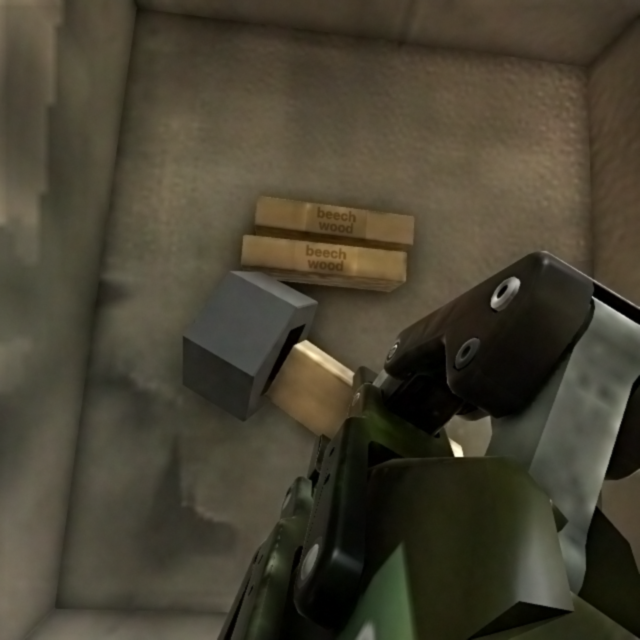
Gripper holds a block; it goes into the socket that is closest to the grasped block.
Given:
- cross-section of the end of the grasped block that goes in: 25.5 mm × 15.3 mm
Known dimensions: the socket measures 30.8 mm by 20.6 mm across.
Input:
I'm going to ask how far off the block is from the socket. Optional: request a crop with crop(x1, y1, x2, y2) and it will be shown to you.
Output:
crop(210, 280, 380, 450)
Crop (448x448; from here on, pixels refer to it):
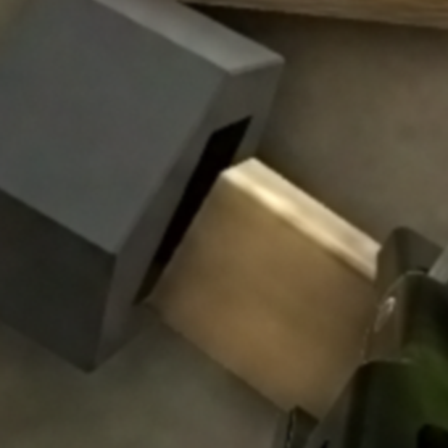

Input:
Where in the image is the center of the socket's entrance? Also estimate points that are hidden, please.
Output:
[193, 208]

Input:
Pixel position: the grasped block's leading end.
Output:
[198, 229]

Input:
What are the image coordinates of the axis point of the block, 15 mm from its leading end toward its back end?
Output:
[278, 283]

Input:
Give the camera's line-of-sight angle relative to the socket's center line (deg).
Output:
78

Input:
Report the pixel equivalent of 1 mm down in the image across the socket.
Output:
6.5

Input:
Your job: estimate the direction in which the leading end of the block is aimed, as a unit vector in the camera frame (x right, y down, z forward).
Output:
[-0.83, -0.53, 0.18]

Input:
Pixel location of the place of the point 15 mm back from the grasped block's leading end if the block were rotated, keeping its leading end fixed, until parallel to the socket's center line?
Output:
[282, 276]

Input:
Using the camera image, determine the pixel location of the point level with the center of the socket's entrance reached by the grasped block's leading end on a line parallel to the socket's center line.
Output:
[186, 222]

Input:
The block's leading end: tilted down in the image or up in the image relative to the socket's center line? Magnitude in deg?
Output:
4° up

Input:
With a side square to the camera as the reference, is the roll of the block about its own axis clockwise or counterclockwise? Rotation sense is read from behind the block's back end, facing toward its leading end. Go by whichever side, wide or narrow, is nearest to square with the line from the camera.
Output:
counterclockwise

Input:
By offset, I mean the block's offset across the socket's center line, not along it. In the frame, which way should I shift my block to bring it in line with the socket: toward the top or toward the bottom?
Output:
top

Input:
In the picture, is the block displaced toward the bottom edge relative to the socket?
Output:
Yes

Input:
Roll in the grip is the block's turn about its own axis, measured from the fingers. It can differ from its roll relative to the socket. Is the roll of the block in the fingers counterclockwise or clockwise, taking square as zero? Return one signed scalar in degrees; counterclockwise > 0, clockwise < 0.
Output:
2
